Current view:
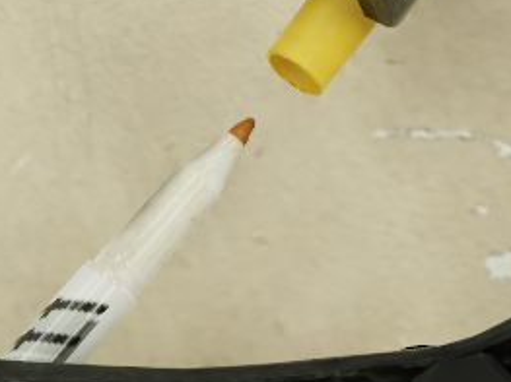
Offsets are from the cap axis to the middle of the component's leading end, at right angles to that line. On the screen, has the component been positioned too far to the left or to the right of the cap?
It has been positioned too far to the left.
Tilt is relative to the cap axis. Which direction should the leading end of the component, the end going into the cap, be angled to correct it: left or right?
left
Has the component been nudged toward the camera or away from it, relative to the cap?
Toward it
